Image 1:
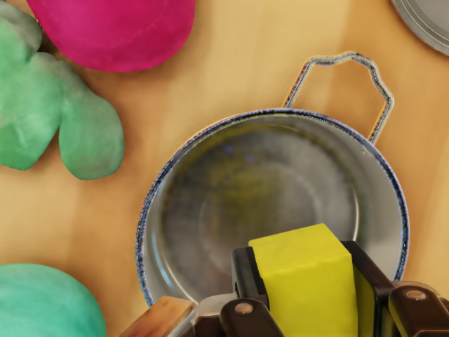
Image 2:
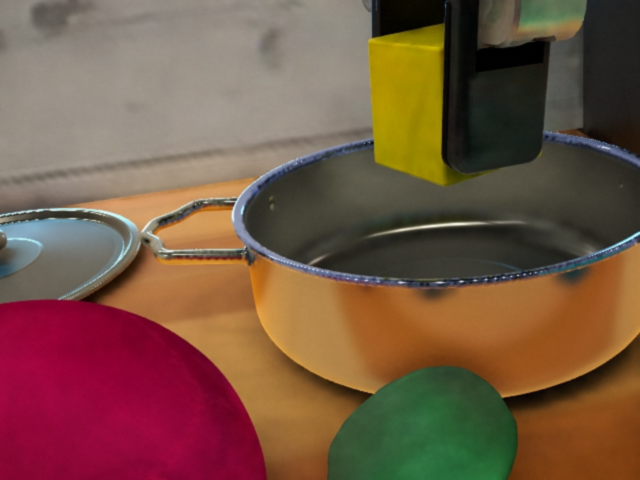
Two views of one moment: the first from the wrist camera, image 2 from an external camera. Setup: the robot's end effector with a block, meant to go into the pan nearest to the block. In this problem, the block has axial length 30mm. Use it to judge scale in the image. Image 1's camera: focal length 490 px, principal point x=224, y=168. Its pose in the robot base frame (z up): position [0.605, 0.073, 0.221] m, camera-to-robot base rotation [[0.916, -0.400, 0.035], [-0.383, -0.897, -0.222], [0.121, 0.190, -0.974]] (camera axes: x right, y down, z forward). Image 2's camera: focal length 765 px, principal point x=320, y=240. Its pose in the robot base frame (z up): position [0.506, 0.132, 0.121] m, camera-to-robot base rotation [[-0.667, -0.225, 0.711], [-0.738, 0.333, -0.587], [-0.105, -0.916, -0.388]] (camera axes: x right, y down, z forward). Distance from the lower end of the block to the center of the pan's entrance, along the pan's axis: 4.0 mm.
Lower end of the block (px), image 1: x=291, y=269
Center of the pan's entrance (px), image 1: x=277, y=249
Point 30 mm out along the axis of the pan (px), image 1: x=300, y=284
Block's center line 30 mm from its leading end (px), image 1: x=319, y=308
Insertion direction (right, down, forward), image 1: [-0.12, -0.19, 0.97]
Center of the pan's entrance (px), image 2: x=442, y=186
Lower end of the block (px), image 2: x=456, y=160
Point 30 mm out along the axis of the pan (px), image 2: x=436, y=56
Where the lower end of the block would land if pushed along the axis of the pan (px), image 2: x=456, y=176
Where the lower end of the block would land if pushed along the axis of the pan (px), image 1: x=289, y=264

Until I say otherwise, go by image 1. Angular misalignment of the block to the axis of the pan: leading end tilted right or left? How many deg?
Left, 1°

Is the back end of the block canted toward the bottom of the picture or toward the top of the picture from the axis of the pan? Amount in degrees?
Up, 1°

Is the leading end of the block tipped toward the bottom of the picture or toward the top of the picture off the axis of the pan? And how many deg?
Down, 1°

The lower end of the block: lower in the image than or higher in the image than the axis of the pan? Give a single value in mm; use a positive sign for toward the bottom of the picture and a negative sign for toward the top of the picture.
6

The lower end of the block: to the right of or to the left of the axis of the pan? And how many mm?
Right, 4 mm

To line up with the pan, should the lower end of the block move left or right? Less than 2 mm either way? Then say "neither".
Left

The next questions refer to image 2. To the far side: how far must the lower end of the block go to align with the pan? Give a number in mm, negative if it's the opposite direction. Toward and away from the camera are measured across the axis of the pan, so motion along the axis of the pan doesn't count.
-7

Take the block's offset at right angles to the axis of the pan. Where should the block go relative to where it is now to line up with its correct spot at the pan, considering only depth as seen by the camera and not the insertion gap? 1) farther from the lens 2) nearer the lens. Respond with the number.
2
